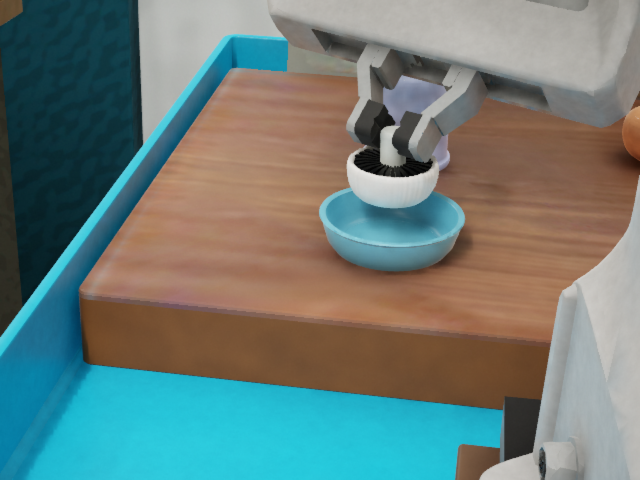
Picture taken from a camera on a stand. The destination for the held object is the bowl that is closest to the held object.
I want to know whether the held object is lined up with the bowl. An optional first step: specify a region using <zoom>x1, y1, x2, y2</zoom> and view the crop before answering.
<zoom>290, 80, 510, 300</zoom>
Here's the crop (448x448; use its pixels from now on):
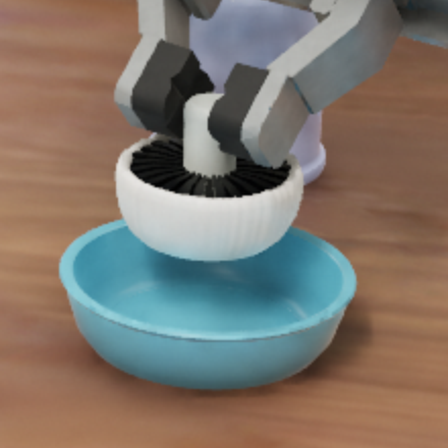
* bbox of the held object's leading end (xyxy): [133, 205, 277, 265]
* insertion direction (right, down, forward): [-0.03, 0.90, 0.44]
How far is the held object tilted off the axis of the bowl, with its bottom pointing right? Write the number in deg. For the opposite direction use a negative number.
0
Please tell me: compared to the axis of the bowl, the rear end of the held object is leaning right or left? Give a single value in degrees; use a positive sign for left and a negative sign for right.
0
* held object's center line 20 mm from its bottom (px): x=209, y=159
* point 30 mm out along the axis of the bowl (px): x=214, y=156
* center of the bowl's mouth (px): x=207, y=270
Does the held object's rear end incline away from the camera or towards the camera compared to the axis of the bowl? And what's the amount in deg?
0 degrees
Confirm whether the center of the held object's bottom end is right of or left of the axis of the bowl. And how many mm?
1.0 mm left
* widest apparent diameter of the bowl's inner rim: 273 px
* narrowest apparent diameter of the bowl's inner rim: 113 px
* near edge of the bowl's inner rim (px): x=204, y=329
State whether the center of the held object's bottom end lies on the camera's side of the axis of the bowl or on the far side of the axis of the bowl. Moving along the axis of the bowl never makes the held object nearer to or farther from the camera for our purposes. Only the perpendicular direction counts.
far side
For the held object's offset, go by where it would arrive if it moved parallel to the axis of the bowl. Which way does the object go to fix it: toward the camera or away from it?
Toward the camera, 8.9 mm.
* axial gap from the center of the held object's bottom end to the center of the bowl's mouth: 5.5 mm
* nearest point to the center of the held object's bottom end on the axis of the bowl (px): x=208, y=249
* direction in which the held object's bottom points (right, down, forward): [-0.02, 0.90, 0.44]
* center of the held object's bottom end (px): x=205, y=234
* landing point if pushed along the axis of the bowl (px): x=204, y=254
